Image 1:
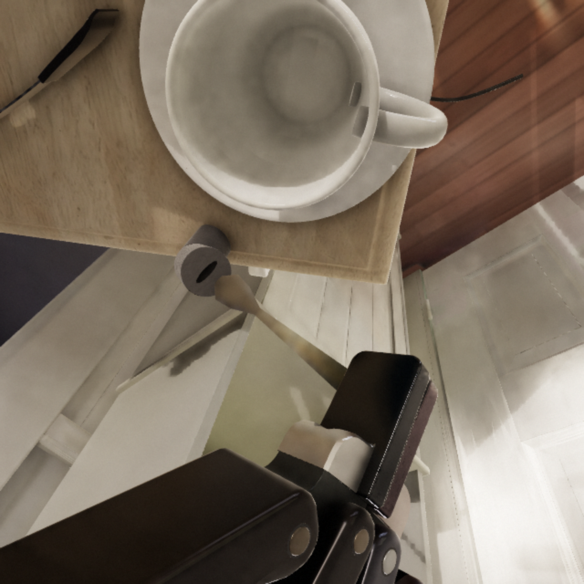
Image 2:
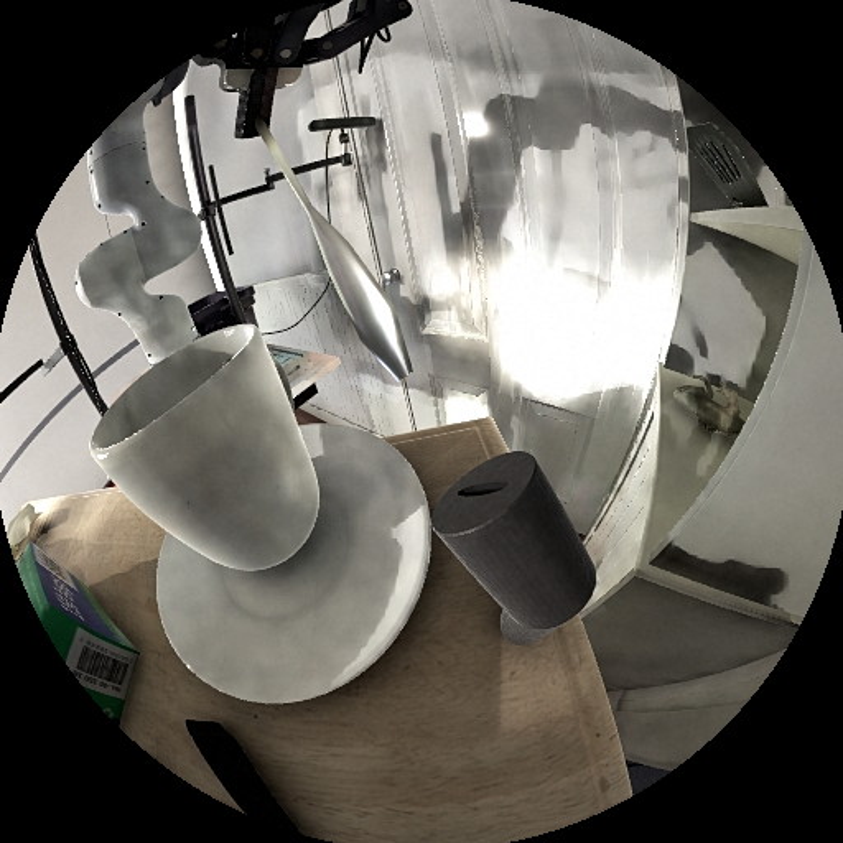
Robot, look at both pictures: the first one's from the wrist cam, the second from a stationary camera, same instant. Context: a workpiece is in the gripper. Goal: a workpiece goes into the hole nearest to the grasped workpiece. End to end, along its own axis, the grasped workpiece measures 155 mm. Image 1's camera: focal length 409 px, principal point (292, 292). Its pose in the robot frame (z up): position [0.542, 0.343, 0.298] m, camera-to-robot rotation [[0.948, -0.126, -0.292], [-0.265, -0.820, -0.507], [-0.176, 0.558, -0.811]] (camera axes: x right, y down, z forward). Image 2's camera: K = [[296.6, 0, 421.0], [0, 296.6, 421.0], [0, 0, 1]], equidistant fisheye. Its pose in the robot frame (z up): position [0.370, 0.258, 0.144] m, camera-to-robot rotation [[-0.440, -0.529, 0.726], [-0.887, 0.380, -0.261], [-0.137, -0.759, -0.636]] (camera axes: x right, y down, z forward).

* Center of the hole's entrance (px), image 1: (206, 272)
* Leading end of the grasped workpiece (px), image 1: (218, 280)
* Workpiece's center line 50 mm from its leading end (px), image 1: (247, 303)
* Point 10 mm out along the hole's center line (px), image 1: (209, 273)
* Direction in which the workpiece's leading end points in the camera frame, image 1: [-0.44, -0.25, 0.86]
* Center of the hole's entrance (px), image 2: (480, 489)
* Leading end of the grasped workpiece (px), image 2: (405, 376)
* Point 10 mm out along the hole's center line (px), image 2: (460, 461)
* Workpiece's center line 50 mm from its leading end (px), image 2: (324, 234)
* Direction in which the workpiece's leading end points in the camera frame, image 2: [0.49, 0.87, 0.06]
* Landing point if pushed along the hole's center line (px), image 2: (483, 485)
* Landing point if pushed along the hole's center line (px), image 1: (208, 273)
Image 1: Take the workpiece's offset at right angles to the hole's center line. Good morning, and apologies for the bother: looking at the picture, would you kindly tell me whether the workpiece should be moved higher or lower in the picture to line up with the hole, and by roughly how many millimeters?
Higher, by 1 mm
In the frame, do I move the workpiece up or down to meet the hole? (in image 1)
up
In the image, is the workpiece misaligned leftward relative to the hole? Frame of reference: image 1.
No
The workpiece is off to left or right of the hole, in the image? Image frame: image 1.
Right
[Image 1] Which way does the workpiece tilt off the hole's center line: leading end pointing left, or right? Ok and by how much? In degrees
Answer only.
Left, 5.2 deg
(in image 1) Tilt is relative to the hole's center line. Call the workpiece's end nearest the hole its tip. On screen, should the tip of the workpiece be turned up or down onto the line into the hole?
down
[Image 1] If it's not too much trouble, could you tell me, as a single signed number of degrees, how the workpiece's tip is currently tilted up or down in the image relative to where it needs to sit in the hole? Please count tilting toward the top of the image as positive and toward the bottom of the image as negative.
+6.1°
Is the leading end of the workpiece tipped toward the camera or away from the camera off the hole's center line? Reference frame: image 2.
Toward
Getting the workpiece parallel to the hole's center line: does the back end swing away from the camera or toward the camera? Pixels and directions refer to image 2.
Toward
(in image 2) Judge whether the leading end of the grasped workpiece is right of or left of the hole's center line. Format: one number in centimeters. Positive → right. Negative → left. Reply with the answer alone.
+0.1
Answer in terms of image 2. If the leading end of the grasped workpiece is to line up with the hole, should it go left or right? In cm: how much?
Left, 0.1 cm
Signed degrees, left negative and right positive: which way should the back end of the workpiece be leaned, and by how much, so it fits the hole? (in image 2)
-6.7°
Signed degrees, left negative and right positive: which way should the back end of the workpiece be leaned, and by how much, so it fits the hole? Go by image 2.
-6.7°
